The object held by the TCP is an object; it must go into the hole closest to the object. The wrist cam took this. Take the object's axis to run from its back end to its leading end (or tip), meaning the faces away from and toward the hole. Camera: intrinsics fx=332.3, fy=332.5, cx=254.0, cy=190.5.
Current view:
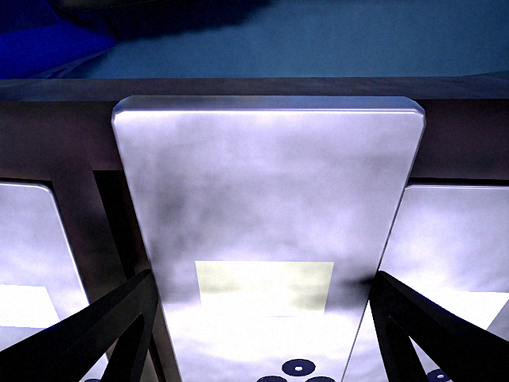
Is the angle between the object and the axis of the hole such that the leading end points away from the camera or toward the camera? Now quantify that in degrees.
Toward, 1°
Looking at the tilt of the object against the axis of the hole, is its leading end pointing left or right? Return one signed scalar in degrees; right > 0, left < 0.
0
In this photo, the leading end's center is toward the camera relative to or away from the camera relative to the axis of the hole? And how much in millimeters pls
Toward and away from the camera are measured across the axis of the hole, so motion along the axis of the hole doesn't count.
Toward, 27.7 mm
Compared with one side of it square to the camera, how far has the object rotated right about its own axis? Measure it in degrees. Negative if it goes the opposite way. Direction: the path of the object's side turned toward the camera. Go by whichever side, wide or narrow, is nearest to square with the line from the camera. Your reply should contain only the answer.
1
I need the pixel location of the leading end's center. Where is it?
(262, 295)
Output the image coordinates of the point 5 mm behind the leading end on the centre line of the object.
(262, 307)
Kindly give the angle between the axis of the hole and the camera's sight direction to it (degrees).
57°
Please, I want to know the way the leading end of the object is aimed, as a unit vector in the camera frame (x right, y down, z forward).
[0.01, -0.59, 0.81]
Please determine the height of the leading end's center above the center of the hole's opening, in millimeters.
5.2 mm
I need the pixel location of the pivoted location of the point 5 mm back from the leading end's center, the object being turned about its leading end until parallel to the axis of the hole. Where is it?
(263, 306)
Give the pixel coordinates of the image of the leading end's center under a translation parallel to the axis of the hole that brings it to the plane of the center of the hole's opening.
(262, 285)
